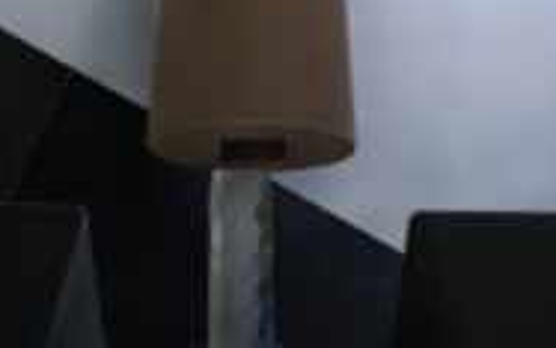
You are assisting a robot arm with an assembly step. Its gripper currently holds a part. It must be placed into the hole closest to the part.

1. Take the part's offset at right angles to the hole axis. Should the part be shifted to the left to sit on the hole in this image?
No
